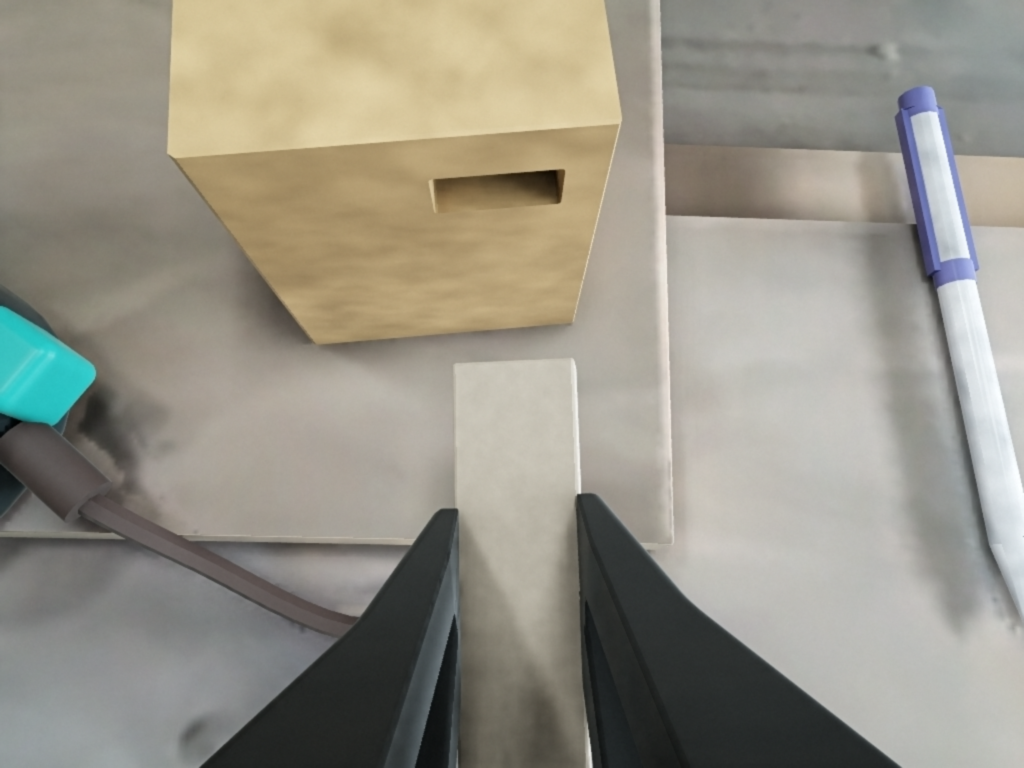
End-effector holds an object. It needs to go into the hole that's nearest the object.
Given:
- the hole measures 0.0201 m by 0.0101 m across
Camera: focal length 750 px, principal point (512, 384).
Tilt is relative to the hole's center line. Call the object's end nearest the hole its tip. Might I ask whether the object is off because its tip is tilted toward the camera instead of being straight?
Yes

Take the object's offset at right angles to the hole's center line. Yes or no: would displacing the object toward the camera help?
Yes

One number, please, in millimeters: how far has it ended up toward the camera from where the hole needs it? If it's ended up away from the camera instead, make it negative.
-6.8 mm

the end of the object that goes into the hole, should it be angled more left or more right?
left
